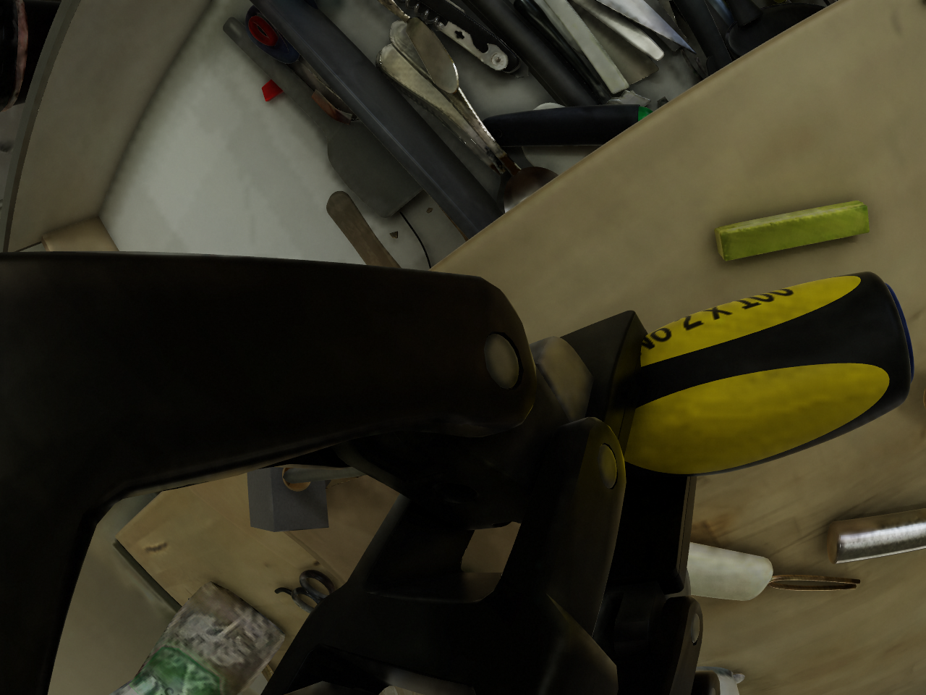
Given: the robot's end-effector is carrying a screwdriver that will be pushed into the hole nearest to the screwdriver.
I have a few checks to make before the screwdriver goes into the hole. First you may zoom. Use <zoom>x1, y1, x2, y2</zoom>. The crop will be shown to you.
<zoom>220, 430, 320, 530</zoom>
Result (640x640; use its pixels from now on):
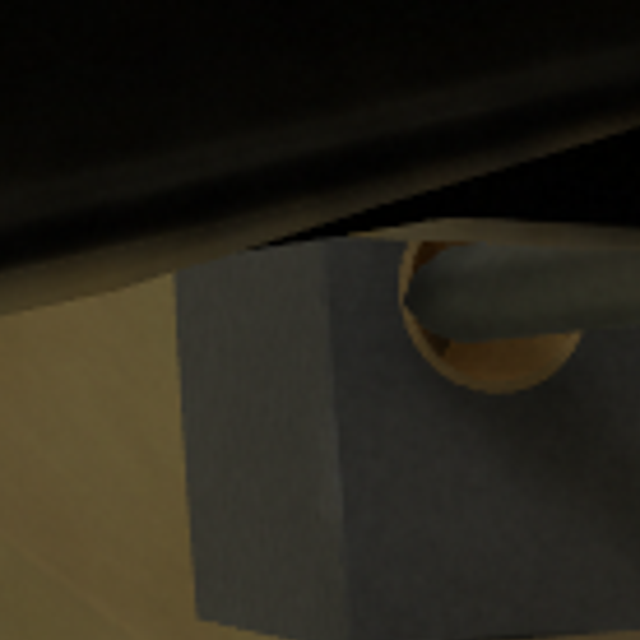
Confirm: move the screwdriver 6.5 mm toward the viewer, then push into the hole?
Not yet. That move goes the wrong way. Tilt the screwdriver's rear end 6° toward the viewer, pivoting on its leading end. Shift the screwdriver 6.5 mm away from the viewer. Then push it straight in.
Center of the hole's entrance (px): (494, 291)
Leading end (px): (414, 300)
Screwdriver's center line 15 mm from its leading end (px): (520, 287)
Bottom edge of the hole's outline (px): (507, 382)
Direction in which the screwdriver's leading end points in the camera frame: [-0.73, 0.28, 0.62]
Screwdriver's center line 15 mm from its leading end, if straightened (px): (498, 292)
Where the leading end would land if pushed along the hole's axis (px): (405, 301)
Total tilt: 6°
